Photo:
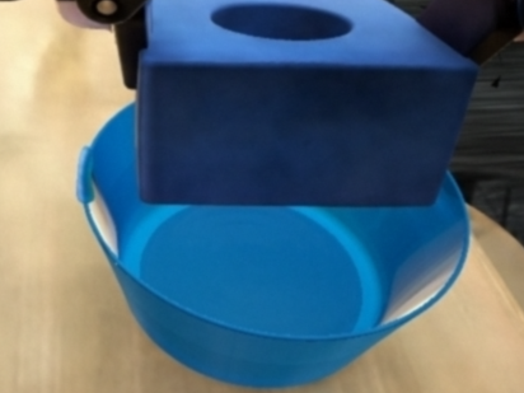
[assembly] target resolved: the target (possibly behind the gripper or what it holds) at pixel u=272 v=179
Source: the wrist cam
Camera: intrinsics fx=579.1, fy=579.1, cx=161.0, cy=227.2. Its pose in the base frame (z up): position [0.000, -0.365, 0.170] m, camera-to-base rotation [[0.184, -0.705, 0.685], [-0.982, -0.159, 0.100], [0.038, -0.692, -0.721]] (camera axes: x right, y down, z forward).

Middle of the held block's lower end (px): [261, 144]
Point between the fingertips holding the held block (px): [274, 74]
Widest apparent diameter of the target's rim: 381 px
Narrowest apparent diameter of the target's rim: 247 px
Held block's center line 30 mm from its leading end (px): [274, 45]
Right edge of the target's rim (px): [465, 218]
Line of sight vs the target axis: 50°
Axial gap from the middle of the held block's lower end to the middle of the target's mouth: 12 mm
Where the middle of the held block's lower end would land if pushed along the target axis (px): [255, 172]
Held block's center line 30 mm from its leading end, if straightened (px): [279, 54]

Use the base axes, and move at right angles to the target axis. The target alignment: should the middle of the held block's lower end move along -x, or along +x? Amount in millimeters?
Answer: -x, 2 mm

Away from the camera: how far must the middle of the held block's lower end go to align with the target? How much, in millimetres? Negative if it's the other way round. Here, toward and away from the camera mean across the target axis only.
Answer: -2

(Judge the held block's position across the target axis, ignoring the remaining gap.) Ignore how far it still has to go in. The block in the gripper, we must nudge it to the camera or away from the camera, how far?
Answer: To the camera, 2 mm.

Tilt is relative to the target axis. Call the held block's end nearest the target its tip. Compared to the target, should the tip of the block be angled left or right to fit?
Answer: Left.

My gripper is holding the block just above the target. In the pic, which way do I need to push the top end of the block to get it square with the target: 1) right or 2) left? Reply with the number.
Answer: 1

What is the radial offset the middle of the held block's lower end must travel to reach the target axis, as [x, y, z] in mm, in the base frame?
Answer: [-2.1, -5.7, 0.0]

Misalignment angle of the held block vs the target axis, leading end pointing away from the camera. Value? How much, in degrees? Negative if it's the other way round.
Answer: -12

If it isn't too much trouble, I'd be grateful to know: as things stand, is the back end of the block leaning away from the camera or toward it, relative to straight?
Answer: Away

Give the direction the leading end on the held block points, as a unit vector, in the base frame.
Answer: [-0.21, -0.05, -0.98]

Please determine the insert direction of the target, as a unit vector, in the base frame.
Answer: [0.00, 0.00, -1.00]

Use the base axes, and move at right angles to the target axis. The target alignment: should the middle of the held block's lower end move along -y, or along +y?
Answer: -y

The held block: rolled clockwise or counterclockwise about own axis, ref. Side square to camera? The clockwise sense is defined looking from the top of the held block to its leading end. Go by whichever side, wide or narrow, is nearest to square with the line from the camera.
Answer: Counterclockwise
